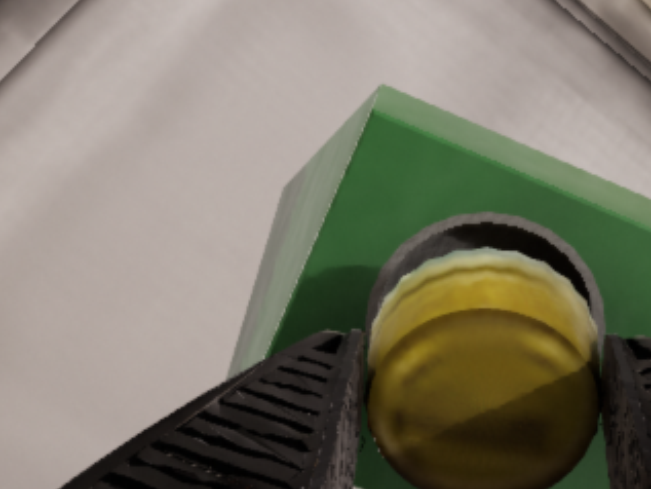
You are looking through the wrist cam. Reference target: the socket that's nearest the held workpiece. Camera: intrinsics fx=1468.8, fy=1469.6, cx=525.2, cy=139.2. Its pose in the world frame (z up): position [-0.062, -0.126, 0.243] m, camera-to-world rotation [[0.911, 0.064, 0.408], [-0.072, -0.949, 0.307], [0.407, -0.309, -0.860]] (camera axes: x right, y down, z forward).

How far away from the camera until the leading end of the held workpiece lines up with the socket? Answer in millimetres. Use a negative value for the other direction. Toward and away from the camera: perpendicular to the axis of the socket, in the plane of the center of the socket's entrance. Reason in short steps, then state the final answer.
Leading end at (484, 350), socket at (485, 327)
Gap along the axis ≈ 12.8 mm
Pushed straight in, it lands at (484, 315)
Its miss has a component of 12.5 px towards the camera
Scale that way ≈ 7.18 px/mm
Offset = 12.5 / 7.18 = 1.7 mm
=> 1.7

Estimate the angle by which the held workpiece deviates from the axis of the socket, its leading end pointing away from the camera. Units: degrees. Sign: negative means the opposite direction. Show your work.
If it were straight, the held workpiece would be seen about 21° from end-on
It's seen about 30° from end-on
Its tail end leans 30 - 21 = 9° away from the camera, so its leading end points towards the camera
=> -9

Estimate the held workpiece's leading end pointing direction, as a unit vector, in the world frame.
[0.34, 0.64, -0.69]

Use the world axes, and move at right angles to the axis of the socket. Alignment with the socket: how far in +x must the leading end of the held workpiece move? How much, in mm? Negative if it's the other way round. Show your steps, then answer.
Move right ≈ 0.1 mm, along [0.92, -0.07, 0.38]
Move away from the camera ≈ 1.7 mm, along [0.14, -0.85, -0.50]
x: 0.1 × 0.92 + 1.7 × 0.14 = 0.3 mm
=> 0.3

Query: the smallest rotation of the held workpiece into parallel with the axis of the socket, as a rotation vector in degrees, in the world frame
[-8, 1, -3]

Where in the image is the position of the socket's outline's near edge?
(486, 222)

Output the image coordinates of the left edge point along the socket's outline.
(375, 327)

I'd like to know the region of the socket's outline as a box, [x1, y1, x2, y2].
[375, 222, 595, 429]

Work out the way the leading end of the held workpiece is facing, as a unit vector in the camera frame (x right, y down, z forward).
[-0.02, -0.37, 0.93]

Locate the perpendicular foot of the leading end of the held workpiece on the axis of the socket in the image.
(485, 363)

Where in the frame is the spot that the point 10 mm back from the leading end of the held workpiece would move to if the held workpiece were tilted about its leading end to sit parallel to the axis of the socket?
(483, 381)
